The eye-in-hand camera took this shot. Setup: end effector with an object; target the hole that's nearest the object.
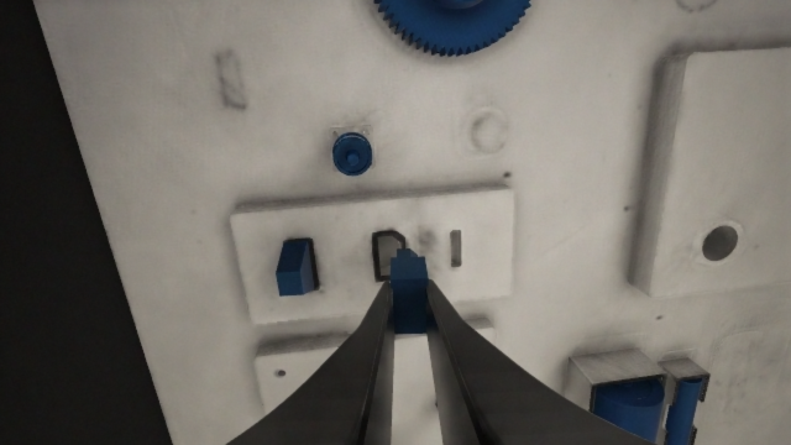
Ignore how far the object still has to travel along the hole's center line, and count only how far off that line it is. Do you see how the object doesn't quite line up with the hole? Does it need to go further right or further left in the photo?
It needs to go further left.
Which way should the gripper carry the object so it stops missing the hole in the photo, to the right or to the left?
It should carry it to the left.
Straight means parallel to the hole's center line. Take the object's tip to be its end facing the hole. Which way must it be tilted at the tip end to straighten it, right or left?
left
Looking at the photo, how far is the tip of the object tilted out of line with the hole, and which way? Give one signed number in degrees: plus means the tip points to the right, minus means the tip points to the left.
8°
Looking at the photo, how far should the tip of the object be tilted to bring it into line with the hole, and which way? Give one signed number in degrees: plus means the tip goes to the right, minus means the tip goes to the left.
-8°
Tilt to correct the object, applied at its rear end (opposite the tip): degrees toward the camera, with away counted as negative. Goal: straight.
2°
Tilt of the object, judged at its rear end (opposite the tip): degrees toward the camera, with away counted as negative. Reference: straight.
-2°
